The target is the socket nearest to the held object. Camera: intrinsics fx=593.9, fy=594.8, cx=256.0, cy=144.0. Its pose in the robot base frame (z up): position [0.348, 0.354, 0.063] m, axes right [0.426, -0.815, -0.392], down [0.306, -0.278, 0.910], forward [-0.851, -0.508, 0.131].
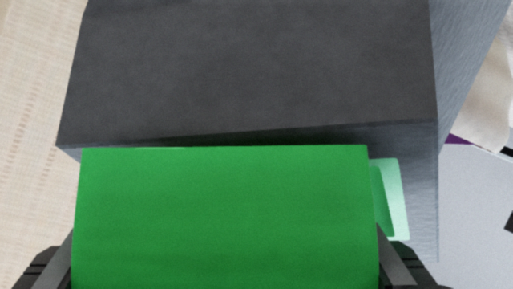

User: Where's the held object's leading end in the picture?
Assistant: [226, 199]

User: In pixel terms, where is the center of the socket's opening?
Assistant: [283, 210]

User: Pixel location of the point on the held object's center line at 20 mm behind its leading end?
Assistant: [227, 273]

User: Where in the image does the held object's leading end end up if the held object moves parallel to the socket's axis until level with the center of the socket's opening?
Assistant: [228, 174]

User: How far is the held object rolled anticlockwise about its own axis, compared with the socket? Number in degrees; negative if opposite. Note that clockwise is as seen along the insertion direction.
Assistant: -17

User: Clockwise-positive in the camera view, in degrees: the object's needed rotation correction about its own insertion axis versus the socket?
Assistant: -17°

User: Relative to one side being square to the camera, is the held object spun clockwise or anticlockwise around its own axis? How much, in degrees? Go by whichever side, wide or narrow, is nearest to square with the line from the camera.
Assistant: anticlockwise, 1°

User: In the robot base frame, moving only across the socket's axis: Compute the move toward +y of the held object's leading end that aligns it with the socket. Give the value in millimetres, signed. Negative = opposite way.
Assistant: -29.6

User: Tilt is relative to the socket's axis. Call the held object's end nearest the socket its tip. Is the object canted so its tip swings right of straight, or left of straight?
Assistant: Left

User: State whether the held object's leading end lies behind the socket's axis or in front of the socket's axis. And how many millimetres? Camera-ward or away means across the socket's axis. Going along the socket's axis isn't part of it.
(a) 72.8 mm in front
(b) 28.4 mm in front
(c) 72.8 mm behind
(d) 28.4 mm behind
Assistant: b

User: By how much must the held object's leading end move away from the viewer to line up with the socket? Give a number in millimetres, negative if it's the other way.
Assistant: +28.4

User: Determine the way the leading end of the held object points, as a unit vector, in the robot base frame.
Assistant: [-0.67, 0.04, -0.74]

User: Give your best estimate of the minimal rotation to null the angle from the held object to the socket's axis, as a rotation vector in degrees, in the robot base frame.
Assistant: [-2, -5, 1]

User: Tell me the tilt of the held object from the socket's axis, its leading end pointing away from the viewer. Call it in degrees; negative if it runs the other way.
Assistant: +3

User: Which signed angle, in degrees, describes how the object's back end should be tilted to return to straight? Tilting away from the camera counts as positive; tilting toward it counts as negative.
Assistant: +3°

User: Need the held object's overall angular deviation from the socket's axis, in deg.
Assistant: 5°
